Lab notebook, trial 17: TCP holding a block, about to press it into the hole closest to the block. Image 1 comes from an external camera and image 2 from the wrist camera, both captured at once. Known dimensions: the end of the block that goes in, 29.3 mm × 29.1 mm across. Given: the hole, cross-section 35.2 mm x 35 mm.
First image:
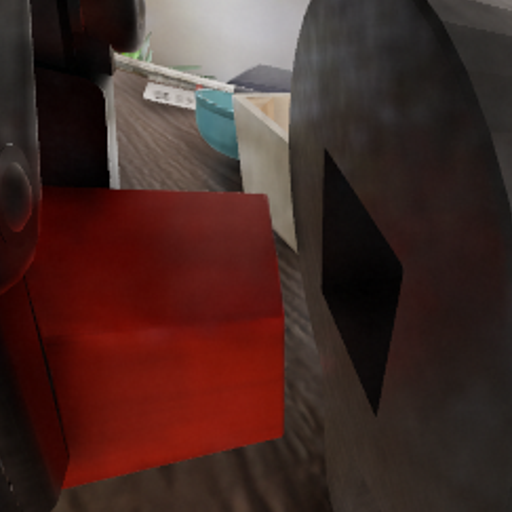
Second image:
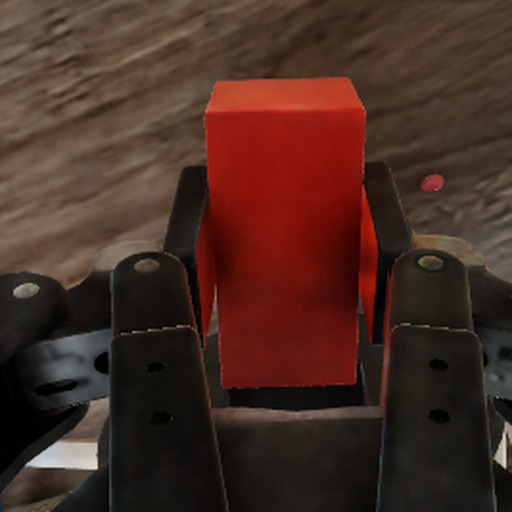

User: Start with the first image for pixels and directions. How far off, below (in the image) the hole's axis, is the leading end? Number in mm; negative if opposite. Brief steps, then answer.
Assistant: Leading end at (277, 313), hole at (350, 282)
Gap along the axis ≈ 11.9 mm
Pushed straight in, it lands at (349, 299)
Its miss has a component of 15.9 px down in the image
Scale that way ≈ 5.56 px/mm
Offset = 15.9 / 5.56 = 2.9 mm
So: 2.9

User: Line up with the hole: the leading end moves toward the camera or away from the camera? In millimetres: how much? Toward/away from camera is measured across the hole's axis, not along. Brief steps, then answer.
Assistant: The first image: leading end at (277, 313), hole at (350, 282)
The second image: leading end at (287, 352), hole at (295, 404)
Let g be the gap along the axis, d the offset away from the first image's camera, and s the offset downward in the first image
s ≈ 2.9 mm
In the first image it looks 12.2 mm out along the axis: 0.96 g + 0.26 d - 0.01 s = 12.2
In the second image it looks 0.1 mm across the axis (right is positive): 0.74 d - 0.68 s = 0.1
Solving: g = 12.0 mm, d = 2.8 mm
So: Toward, 2.8 mm

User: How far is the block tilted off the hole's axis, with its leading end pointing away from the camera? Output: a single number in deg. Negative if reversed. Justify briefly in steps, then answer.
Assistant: Leading end at (277, 313)
20 mm back along its center line: (117, 328)
If it were straight, that would be at (117, 344)
The difference has a component of 1.9 px away from the camera
At about 1.58 px/mm, that's 1.9 / 1.58 = 1.2 mm
Its rear end leans asin(1.2 / 20) = 3° that way, so its leading end points toward the camera
So: -3

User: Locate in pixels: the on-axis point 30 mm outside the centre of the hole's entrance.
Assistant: (127, 321)

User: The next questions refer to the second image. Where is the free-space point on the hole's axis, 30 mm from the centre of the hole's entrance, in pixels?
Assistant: (277, 289)

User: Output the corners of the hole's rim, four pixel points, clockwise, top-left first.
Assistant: (224, 374), (360, 356), (381, 441), (217, 461)

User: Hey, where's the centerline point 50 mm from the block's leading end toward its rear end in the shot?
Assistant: (284, 141)

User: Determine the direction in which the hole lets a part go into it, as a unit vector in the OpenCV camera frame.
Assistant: [0.15, 0.90, 0.41]

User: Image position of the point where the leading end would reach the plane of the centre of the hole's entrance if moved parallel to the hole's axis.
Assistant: (294, 395)
